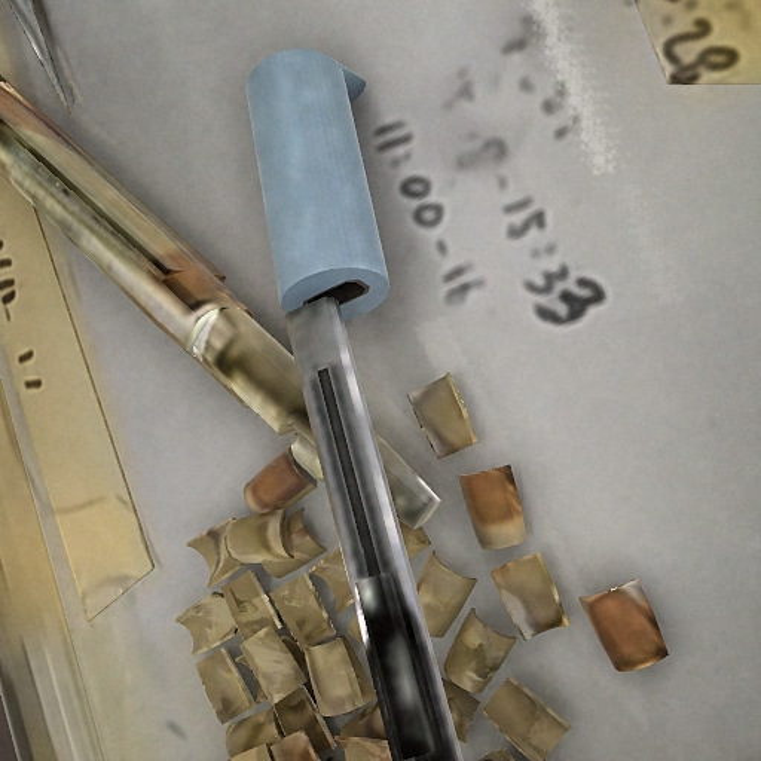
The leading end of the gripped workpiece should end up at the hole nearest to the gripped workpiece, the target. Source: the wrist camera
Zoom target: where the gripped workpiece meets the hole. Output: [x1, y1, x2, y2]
[180, 240, 460, 520]
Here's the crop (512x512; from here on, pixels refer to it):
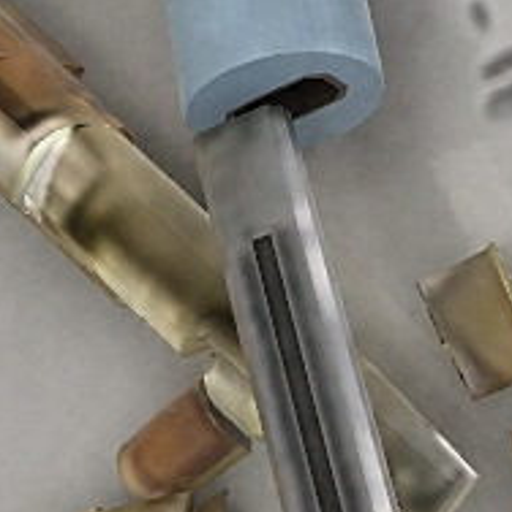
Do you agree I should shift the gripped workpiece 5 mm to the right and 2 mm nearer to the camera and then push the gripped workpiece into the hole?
Not yet. Swing the gripped workpiece's back end 4 deg to the left, pivoting on its leading end. Roll it 11 deg anticlockwise, as seen from its back end. Then make that move, and guide it straight in.
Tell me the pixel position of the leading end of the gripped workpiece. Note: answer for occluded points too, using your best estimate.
(241, 127)
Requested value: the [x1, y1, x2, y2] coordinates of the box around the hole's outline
[233, 78, 338, 131]
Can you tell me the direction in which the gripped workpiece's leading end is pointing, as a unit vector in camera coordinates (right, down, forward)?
[-0.25, -0.90, 0.36]
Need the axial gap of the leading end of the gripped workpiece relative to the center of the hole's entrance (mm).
1 mm
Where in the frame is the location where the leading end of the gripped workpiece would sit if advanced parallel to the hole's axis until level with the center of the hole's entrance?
(239, 121)
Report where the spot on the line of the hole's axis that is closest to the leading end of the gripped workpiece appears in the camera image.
(286, 112)
